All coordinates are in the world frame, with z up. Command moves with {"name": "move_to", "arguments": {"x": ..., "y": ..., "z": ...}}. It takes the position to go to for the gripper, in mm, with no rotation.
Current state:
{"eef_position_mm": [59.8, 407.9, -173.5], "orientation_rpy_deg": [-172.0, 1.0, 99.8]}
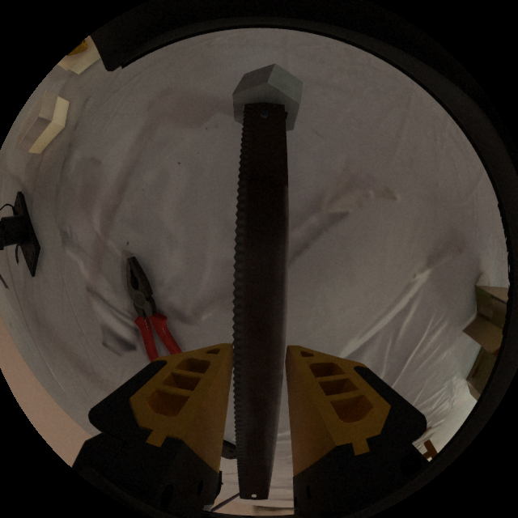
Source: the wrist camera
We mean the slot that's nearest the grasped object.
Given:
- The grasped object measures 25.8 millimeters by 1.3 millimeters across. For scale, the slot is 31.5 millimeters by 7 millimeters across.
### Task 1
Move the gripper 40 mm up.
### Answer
{"name": "move_to", "arguments": {"x": 59.8, "y": 407.9, "z": -133.5}}
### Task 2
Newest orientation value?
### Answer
[-172.0, 1.0, 99.8]
